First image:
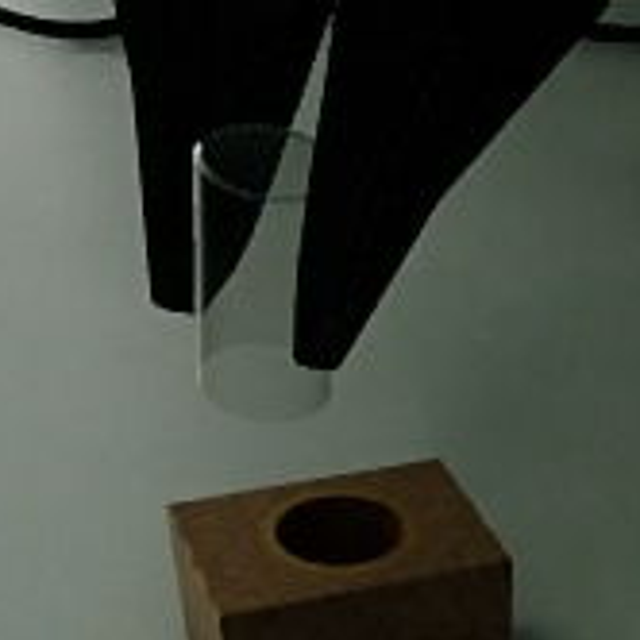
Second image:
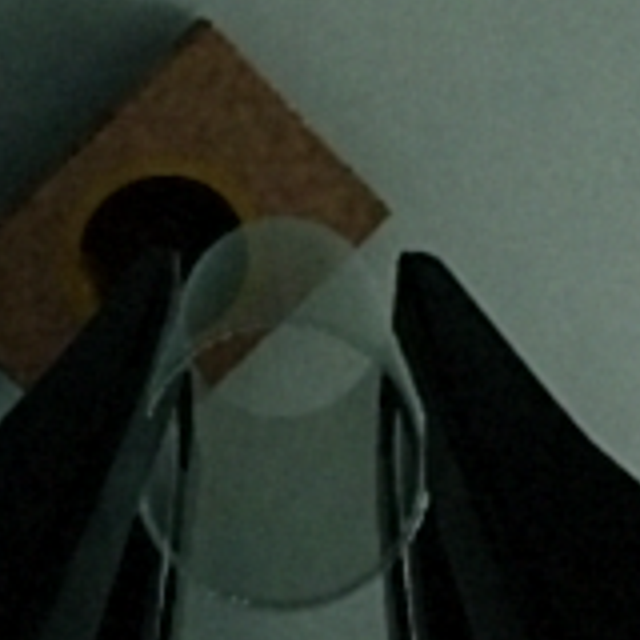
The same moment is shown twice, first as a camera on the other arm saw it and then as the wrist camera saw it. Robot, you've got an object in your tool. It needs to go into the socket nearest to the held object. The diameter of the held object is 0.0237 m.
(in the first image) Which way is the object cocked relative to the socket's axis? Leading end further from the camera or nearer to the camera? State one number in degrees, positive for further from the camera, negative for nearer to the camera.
6.9

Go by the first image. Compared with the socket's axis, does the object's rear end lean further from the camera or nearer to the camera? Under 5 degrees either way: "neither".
Nearer

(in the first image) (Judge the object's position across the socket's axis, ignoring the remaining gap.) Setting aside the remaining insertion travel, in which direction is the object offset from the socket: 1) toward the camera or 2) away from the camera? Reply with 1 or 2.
2

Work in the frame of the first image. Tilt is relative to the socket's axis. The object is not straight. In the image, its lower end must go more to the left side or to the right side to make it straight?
right

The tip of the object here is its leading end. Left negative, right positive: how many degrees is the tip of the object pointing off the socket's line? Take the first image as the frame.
-5.9°
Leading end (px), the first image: (265,382)
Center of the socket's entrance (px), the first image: (340,529)
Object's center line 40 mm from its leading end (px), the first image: (268,163)
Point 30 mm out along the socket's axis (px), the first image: (330,381)
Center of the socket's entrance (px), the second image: (164,259)
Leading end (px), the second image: (281,317)
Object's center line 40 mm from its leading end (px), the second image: (280,463)
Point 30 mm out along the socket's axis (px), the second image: (170,331)
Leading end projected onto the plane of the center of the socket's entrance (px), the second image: (254,256)
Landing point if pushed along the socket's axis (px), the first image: (278,513)
